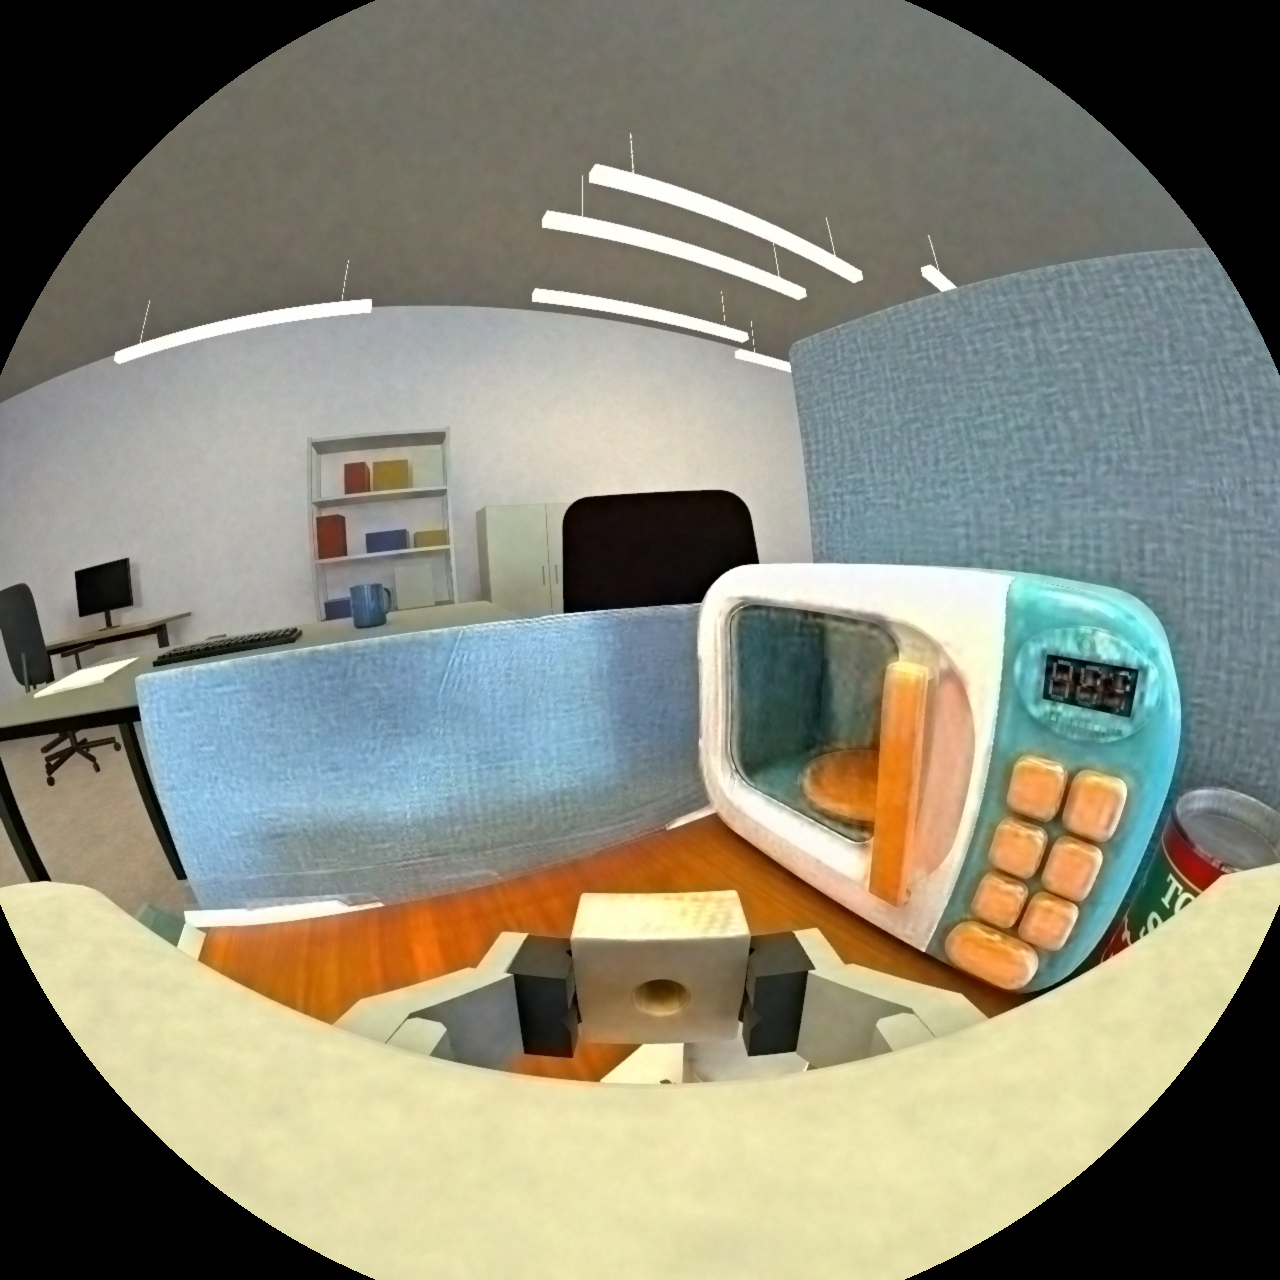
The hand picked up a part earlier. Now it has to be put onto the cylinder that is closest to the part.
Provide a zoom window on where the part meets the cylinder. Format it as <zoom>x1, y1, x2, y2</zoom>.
<zoom>420, 780, 920, 1280</zoom>
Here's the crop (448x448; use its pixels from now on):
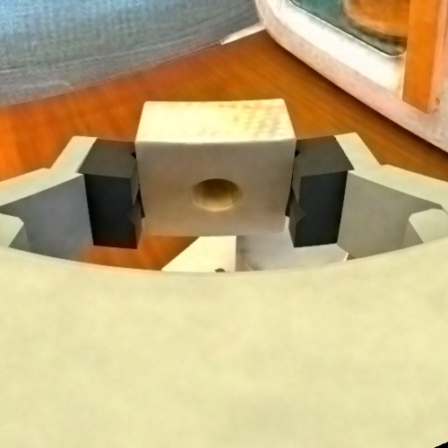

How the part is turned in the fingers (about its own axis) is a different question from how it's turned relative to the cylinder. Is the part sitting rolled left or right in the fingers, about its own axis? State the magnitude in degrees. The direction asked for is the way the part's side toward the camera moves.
right, 1°

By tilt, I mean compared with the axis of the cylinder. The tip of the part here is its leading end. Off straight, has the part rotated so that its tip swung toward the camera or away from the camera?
Toward the camera

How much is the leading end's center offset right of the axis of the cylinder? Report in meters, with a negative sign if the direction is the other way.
-0.0192

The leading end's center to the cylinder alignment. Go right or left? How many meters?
right, 0.0192 m
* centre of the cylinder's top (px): (294, 236)
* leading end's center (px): (214, 214)
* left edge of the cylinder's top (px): (235, 234)
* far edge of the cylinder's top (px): (295, 193)
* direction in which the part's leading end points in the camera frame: [0.02, 1.00, 0.06]
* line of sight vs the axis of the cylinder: 30°
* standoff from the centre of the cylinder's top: 0.0138 m
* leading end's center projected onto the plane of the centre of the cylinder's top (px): (215, 241)
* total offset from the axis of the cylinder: 0.0194 m
